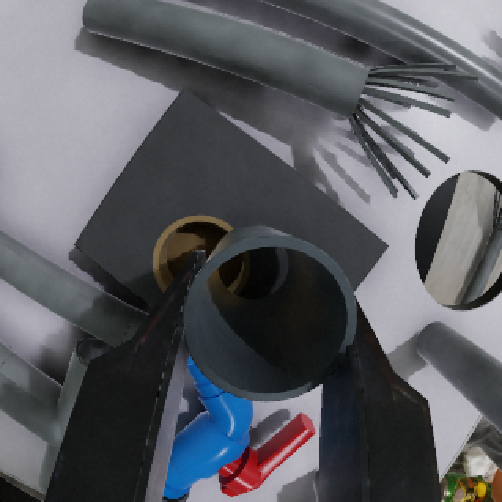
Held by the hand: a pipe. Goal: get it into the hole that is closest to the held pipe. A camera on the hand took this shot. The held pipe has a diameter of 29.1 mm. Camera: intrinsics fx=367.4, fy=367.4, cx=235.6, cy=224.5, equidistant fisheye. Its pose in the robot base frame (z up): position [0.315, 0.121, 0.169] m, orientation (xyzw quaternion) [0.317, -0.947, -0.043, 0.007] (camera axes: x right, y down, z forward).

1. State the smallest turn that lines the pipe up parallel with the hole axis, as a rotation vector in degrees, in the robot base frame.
[-3, -2, 0]
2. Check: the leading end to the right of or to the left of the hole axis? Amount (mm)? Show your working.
Leading end at [253, 264], hole at [200, 264]
Gap along the axis ≈ 7.1 mm
Pushed straight in, it lands at [252, 260]
Its miss has a component of 52.3 px to the right
Scale that way ≈ 2.65 px/mm
Offset = 52.3 / 2.65 = 19.7 mm
=> right, 19.7 mm
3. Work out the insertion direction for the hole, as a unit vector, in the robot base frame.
[0.00, 0.00, -1.00]
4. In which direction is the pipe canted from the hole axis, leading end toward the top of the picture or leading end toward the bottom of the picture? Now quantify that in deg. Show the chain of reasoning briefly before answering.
Leading end at [253, 264]
50 mm back along its center line: [262, 294]
If it were straight, that would be at [260, 307]
The difference has a component of 12.4 px toward the top of the picture
At about 4.24 px/mm, that's 12.4 / 4.24 = 2.9 mm
Its tail end leans asin(2.9 / 50) = 3° that way, so its leading end points toward the bottom of the picture
=> down, 3°
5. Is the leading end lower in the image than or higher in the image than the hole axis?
higher
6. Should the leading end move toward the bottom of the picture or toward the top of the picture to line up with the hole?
down
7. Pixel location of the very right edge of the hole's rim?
[243, 264]
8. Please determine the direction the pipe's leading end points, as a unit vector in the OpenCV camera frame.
[0.01, -0.03, 1.00]
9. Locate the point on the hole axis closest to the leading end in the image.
[198, 268]
